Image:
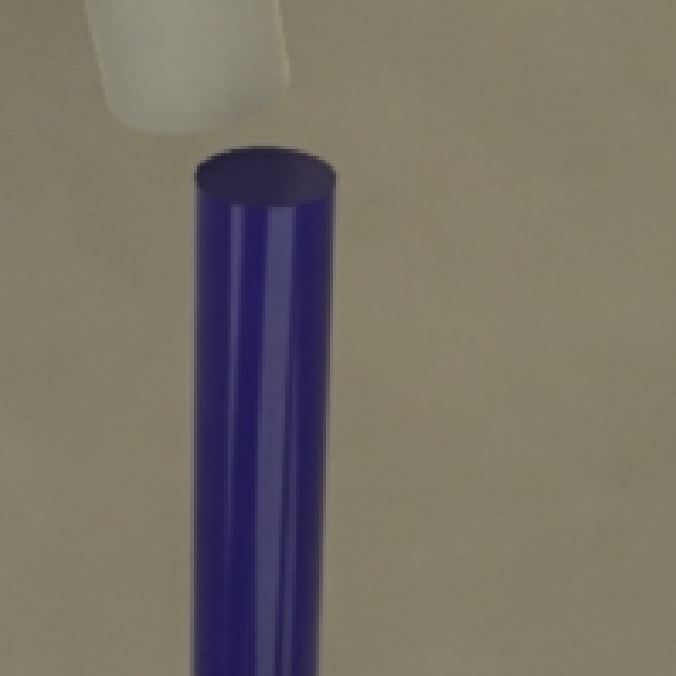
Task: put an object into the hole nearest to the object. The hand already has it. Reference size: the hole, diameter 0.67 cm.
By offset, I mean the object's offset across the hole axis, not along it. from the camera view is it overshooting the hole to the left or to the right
to the right
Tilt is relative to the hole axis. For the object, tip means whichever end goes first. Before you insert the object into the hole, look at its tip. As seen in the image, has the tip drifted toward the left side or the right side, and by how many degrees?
The right side, 11 degrees
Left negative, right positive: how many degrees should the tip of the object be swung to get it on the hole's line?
-11°
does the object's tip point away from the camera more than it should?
yes
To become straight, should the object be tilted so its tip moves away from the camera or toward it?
It should be tilted so its tip moves toward the camera.
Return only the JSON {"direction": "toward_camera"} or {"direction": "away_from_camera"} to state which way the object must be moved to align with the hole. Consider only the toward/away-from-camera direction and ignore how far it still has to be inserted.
{"direction": "away_from_camera"}
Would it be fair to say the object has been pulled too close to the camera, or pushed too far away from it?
pulled
